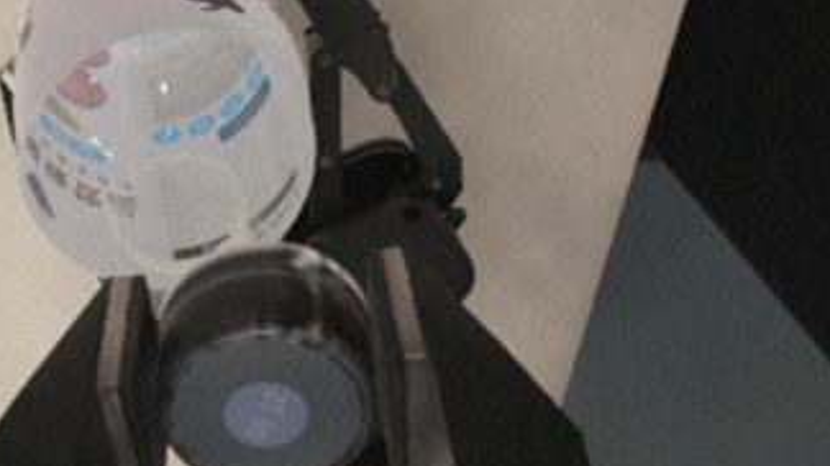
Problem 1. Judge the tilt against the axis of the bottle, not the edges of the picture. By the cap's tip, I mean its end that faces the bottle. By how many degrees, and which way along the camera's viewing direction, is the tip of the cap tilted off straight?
8° away from the camera

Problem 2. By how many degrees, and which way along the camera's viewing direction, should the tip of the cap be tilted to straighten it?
8° toward the camera

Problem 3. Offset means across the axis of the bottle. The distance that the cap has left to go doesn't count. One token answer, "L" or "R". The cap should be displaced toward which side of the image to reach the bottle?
L

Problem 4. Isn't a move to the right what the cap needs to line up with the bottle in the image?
No

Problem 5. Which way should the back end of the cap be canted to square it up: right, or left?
It should be canted right.

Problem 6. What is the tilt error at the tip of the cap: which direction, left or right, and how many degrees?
Right, 7°

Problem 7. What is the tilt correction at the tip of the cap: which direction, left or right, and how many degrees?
Left, 7°

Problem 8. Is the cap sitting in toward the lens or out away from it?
in
